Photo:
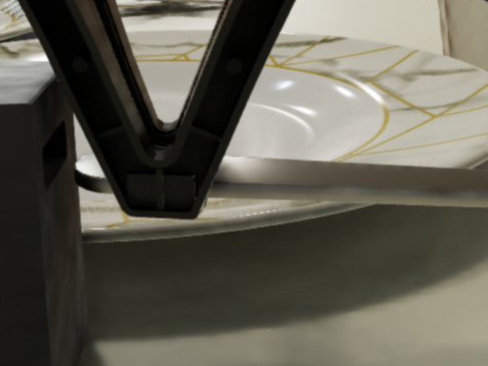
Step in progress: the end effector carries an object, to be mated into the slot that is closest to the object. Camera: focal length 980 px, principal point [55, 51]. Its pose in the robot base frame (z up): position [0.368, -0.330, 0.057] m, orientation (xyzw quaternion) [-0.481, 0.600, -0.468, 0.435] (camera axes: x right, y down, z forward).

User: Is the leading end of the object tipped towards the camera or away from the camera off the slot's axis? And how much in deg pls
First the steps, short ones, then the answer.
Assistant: If it were straight, the object would be seen about 79° from end-on
It's seen about 80° from end-on
Its back end leans 80 - 79 = 1° away from the camera, so its leading end points towards the camera
Final answer: 1° towards
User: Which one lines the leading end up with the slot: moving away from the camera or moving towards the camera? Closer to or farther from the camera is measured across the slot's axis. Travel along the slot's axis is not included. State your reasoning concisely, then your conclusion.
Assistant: Leading end at [75, 169], slot at [55, 153]
Gap along the axis ≈ 3.1 mm
Pushed straight in, it lands at [58, 170]
Its miss has a component of 3.2 px away from the camera
Scale that way ≈ 1.1 px/mm
Offset = 3.2 / 1.1 = 2.9 mm
Final answer: towards
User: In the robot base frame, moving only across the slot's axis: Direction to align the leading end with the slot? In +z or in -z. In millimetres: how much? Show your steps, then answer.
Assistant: Move down in the image ≈ -3.1 mm, along [-0.28, 0.10, -0.95]
Move away from the camera ≈ -2.9 mm, along [0.89, -0.33, -0.30]
z: -3.1 × -0.95 + -2.9 × -0.3 = 3.8 mm
Final answer: 3.8 mm +z
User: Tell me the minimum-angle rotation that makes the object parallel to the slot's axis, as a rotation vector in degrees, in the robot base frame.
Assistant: [-3, 1, 0]
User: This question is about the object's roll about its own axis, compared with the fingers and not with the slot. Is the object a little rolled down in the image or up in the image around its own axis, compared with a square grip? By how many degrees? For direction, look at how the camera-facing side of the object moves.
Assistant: 1° up
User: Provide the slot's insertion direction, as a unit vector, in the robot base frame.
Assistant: [0.35, 0.94, 0.00]
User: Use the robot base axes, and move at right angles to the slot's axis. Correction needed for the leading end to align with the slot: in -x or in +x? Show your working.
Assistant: Move down in the image ≈ -3.1 mm, along [-0.28, 0.10, -0.95]
Move away from the camera ≈ -2.9 mm, along [0.89, -0.33, -0.30]
x: -3.1 × -0.28 + -2.9 × 0.89 = -1.7 mm
Final answer: -x
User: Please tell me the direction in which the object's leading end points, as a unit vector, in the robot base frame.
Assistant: [0.34, 0.94, 0.05]
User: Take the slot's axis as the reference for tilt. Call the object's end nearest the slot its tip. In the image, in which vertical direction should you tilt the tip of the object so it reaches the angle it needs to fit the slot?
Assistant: Down
